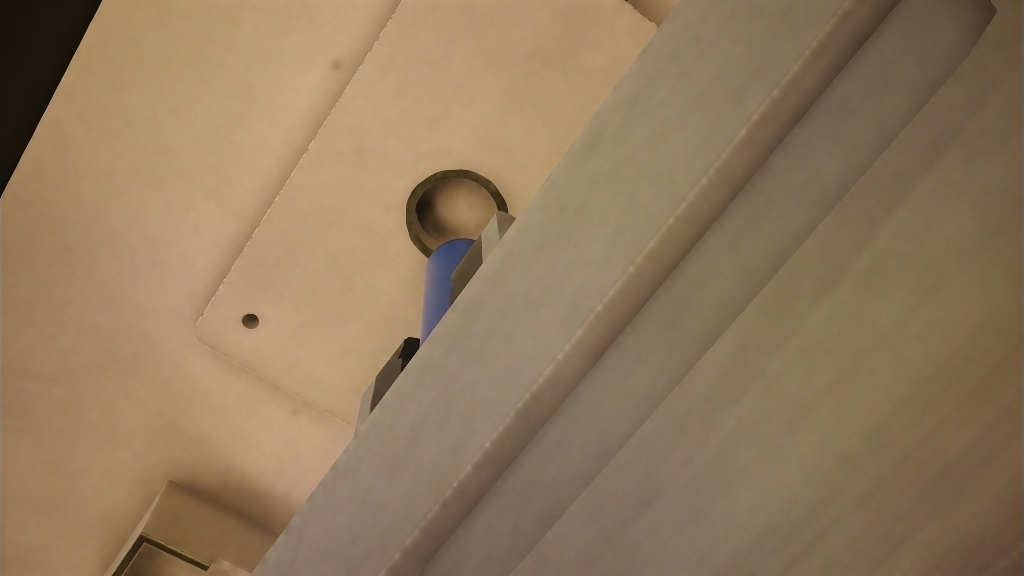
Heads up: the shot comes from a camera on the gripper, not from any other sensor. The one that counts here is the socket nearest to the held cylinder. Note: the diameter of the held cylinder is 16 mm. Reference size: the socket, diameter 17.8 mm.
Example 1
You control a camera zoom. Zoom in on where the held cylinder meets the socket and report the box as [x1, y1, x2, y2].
[330, 160, 580, 410]
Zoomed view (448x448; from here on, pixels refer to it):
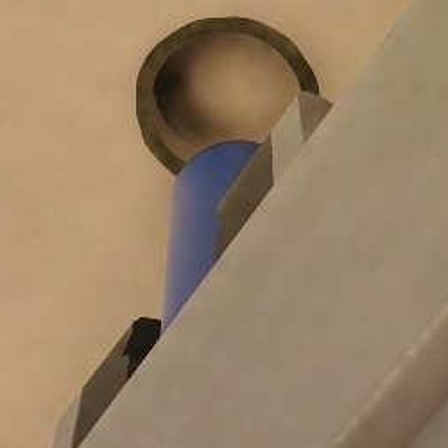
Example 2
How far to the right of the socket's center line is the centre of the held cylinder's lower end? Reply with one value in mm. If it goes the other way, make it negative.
1.6
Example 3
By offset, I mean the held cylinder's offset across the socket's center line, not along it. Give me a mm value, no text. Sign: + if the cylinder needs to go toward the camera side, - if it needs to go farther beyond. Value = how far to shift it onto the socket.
10.0
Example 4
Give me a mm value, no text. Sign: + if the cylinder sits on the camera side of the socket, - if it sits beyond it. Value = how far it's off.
-10.0
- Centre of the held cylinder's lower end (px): (239, 202)
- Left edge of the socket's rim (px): (149, 104)
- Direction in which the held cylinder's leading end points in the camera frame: [-0.06, -0.41, 0.91]
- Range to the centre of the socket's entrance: 18.2 cm
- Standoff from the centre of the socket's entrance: 5.6 mm
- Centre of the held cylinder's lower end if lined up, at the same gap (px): (226, 121)
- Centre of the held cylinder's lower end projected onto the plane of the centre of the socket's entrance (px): (239, 184)
